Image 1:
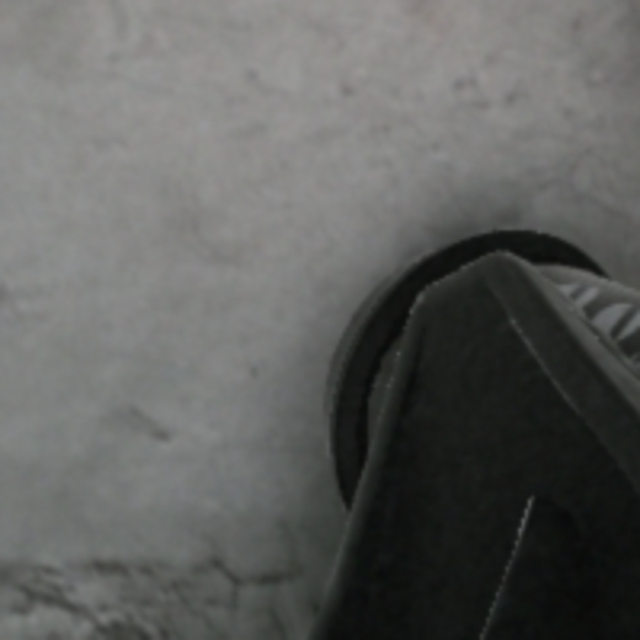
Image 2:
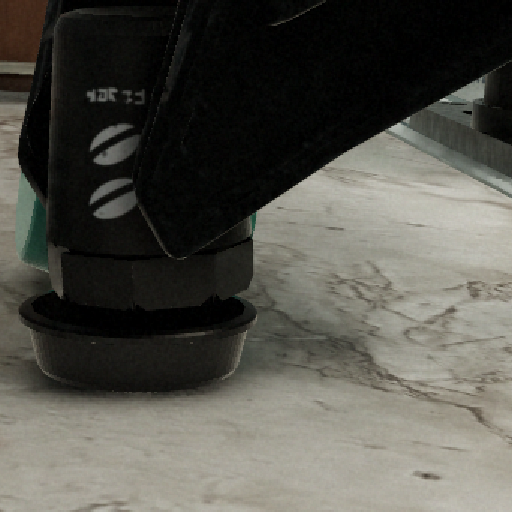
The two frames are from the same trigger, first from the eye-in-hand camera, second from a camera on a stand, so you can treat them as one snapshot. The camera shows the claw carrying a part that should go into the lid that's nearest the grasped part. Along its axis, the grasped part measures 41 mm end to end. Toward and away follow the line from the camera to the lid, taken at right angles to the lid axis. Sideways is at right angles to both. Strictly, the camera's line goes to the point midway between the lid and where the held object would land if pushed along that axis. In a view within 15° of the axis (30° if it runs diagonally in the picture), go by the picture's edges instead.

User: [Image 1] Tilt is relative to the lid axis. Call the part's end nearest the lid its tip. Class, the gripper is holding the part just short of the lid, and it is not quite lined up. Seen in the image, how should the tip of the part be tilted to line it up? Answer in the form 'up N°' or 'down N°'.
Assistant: up 3.1°
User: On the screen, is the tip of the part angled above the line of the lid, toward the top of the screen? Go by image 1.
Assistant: No
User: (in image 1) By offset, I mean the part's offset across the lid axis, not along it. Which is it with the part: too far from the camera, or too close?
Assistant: Too close to the camera, 2.8 mm.
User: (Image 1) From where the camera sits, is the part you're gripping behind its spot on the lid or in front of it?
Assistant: In front
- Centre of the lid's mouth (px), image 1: x=500, y=410
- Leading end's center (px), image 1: x=499, y=414
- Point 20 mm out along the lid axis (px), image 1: x=618, y=468
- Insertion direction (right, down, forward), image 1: [-0.59, -0.05, 0.81]
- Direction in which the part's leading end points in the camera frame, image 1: [-0.60, 0.00, 0.80]
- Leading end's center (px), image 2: x=151, y=284
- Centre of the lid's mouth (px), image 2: x=139, y=305
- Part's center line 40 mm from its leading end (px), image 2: x=142, y=18
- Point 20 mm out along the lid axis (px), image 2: x=141, y=177
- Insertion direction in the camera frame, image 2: [-0.05, 0.97, 0.23]
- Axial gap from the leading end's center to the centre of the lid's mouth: 3.9 mm
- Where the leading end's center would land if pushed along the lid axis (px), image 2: x=150, y=309
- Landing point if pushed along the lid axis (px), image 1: x=478, y=404
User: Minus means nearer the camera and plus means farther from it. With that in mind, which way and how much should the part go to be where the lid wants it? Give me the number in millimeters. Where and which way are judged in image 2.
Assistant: +2.3 mm
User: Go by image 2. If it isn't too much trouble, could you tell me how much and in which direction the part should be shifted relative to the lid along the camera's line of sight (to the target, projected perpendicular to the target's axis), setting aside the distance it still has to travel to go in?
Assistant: 2.3 mm away from the camera
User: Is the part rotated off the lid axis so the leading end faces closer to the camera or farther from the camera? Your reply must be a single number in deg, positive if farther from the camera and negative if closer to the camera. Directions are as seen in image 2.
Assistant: 1.9
